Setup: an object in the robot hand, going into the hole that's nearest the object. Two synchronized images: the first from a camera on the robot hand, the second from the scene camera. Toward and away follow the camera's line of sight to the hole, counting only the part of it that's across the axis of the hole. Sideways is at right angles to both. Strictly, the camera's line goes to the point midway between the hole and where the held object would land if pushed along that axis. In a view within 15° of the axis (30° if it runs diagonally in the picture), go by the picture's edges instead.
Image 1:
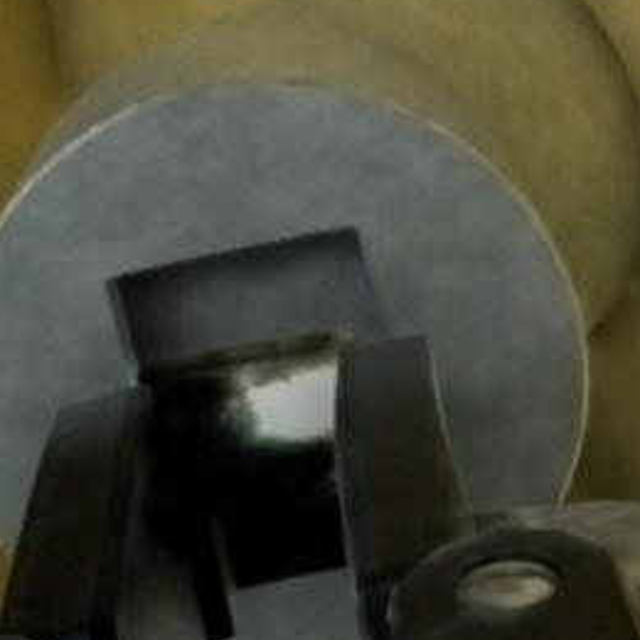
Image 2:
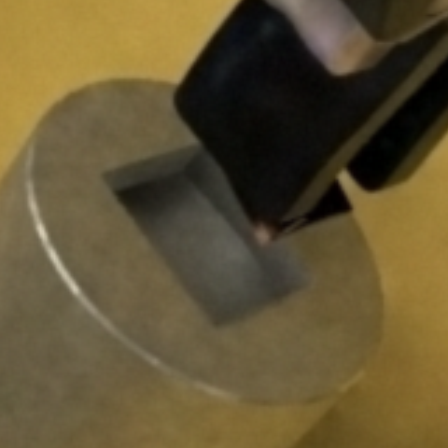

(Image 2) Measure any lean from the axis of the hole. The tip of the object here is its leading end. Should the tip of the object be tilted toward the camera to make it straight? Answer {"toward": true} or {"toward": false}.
{"toward": true}
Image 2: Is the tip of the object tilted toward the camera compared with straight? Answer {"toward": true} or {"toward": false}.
{"toward": false}
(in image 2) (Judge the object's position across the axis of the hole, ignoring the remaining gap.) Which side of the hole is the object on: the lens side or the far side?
the far side
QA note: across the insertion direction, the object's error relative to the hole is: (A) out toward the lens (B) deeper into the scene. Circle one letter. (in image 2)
B
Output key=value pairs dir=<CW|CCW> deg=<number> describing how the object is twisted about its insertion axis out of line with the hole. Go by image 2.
dir=CW deg=2
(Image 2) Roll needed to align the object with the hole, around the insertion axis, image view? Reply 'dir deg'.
ccw 2
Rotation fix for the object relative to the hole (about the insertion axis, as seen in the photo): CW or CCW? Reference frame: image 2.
CCW
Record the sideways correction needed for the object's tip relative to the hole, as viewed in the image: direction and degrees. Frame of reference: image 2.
Right, 10°
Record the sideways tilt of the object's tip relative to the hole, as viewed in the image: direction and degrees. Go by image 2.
Left, 10°
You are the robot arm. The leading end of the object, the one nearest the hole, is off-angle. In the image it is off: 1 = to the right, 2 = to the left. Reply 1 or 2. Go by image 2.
2
